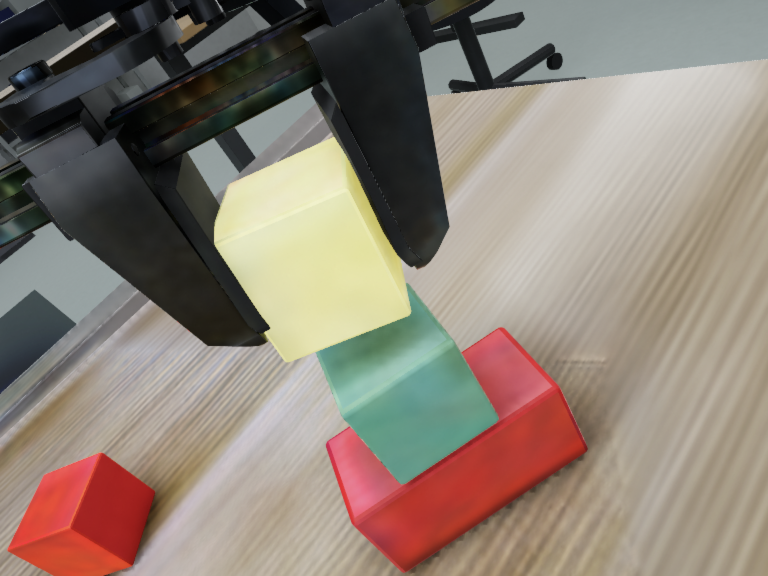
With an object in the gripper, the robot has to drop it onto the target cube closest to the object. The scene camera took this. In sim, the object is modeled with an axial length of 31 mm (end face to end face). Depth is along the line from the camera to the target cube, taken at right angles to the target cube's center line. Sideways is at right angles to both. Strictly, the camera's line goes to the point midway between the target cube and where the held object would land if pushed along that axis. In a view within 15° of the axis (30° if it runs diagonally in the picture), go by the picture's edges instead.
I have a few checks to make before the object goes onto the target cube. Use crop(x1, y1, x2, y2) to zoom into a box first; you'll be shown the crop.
crop(200, 130, 550, 480)
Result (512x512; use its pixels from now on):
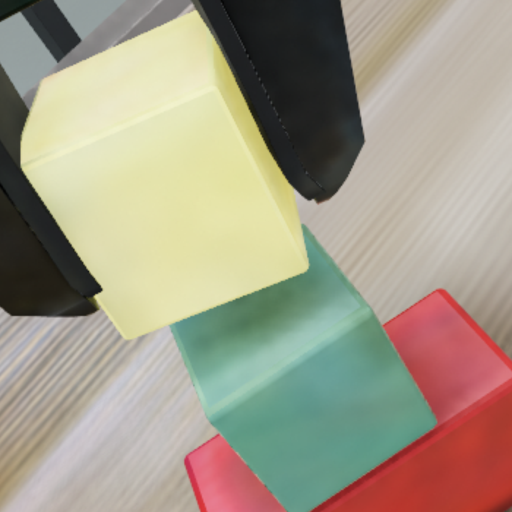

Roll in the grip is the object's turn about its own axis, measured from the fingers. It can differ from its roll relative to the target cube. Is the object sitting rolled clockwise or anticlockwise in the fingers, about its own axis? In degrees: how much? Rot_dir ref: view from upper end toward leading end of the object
10 deg clockwise

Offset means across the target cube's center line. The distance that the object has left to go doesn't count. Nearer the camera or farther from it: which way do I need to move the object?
Nearer the camera.

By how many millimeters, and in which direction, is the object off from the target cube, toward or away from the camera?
3.4 mm away from the camera

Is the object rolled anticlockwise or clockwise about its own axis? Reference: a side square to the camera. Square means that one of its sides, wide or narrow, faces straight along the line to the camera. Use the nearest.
Clockwise

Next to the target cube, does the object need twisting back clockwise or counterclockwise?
counterclockwise

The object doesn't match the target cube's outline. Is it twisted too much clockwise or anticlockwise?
clockwise

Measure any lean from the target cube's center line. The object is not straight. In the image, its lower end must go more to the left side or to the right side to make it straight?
right

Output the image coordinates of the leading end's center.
[214, 249]

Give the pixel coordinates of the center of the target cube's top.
[257, 309]

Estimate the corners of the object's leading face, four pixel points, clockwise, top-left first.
[135, 231], [290, 168], [311, 271], [125, 344]

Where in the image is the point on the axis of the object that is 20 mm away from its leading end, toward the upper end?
[153, 145]

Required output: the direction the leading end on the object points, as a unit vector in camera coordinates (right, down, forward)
[0.39, 0.75, 0.54]

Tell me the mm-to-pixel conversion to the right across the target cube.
6.3

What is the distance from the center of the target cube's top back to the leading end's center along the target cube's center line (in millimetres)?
11.7

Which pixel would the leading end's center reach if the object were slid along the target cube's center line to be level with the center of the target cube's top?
[249, 298]
